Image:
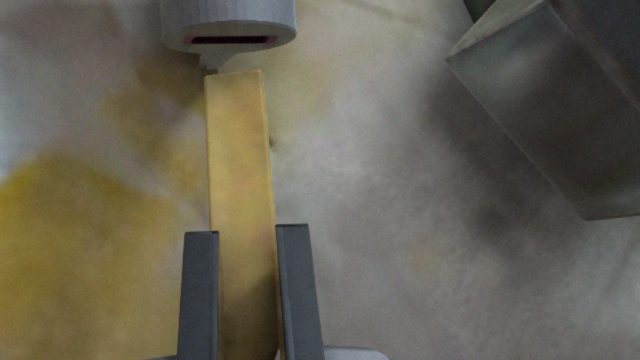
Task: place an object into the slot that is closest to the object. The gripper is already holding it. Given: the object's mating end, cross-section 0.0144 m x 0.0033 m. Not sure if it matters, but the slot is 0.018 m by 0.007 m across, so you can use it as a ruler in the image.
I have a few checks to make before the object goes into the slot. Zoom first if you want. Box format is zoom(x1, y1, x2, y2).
zoom(60, 0, 410, 350)
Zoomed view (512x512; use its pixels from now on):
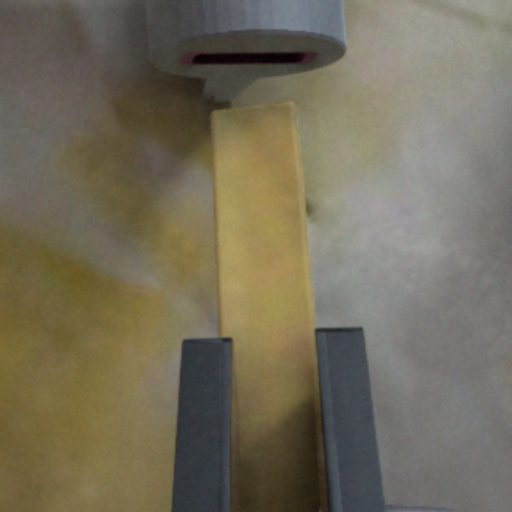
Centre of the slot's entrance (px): (249, 58)
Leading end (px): (253, 107)
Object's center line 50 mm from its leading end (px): (274, 426)
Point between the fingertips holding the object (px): (274, 389)
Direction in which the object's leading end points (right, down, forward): [-0.09, -0.95, 0.29]
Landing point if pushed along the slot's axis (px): (249, 53)
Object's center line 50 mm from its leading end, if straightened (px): (276, 428)

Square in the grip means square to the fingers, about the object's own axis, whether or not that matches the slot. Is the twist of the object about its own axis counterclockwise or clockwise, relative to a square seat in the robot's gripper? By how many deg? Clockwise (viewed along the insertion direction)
Counterclockwise, 6°

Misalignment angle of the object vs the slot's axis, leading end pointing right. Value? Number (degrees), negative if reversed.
0

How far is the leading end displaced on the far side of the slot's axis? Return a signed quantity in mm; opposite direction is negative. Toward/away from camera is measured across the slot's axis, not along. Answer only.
-3.3

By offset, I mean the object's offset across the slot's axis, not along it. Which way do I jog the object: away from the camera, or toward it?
away

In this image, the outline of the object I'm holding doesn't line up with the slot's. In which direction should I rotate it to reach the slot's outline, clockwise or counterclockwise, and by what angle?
Clockwise, 17°.

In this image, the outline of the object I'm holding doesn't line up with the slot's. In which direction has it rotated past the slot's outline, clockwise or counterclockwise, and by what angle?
Counterclockwise, 17°.

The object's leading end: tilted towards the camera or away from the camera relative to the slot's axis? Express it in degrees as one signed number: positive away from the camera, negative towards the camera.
14

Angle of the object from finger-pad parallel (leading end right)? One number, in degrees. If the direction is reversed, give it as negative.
-2
